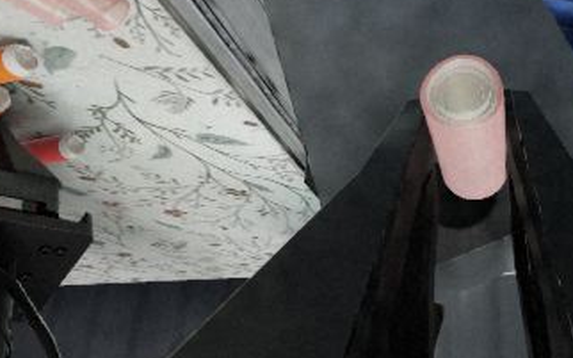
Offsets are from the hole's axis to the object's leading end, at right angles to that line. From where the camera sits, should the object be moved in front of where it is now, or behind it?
in front

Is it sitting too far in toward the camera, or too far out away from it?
Too far out away from it

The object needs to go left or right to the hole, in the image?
Left

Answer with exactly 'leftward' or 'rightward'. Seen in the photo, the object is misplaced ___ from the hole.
rightward

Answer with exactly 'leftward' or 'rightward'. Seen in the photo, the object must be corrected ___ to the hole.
leftward
